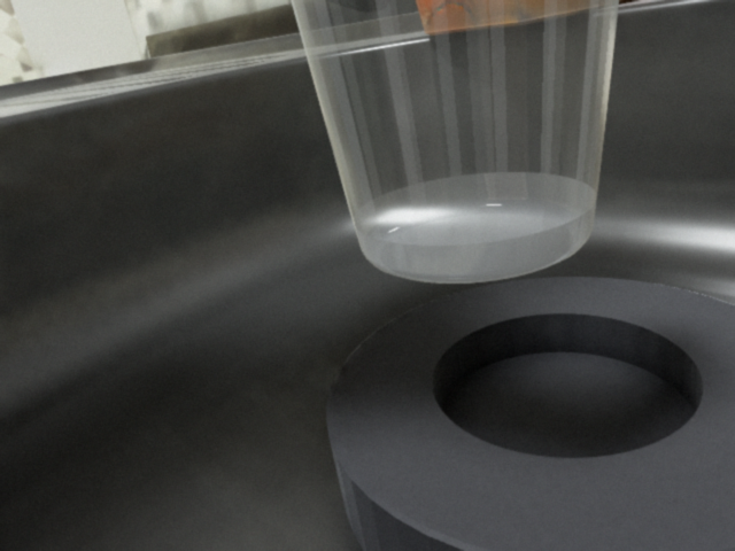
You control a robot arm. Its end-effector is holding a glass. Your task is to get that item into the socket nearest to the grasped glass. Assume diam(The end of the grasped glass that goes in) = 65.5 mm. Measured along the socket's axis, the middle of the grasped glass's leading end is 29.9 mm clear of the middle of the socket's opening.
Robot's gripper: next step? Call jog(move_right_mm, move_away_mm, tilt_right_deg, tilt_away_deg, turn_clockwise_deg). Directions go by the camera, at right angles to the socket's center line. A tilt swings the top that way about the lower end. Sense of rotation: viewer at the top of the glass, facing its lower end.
jog(19.7, -21.3, -1, -1, 0)
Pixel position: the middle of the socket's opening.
[558, 372]
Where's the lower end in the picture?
[473, 243]
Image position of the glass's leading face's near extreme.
[470, 287]
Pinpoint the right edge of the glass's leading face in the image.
[586, 234]
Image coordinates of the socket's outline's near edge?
[574, 458]
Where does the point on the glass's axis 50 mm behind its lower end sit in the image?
[457, 56]
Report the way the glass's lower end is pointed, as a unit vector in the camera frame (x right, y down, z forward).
[0.15, 0.92, 0.37]
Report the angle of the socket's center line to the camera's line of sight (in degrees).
57.1 degrees
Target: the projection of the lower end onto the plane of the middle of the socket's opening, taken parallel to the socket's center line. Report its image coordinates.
[483, 336]
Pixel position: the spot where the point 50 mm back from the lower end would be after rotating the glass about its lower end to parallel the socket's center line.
[454, 57]
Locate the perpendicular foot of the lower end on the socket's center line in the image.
[553, 267]
